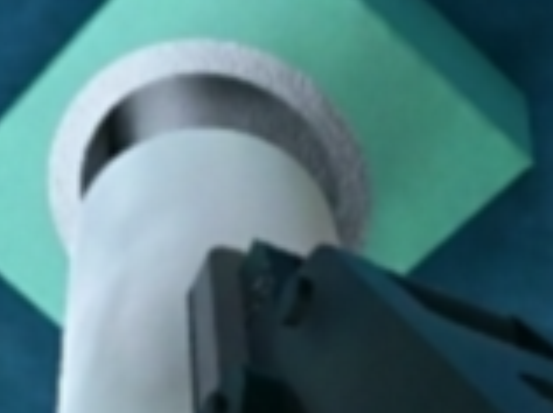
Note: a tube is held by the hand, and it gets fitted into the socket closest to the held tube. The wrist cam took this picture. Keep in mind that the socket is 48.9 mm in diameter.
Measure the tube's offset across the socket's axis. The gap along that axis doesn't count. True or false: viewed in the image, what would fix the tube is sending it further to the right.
False
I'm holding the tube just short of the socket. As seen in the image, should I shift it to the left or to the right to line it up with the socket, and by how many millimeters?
To the left, 3 mm
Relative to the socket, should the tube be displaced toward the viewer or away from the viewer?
Toward the viewer
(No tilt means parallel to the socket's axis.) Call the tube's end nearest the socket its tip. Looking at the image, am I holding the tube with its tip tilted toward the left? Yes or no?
Yes
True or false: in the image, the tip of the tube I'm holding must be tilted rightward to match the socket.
True
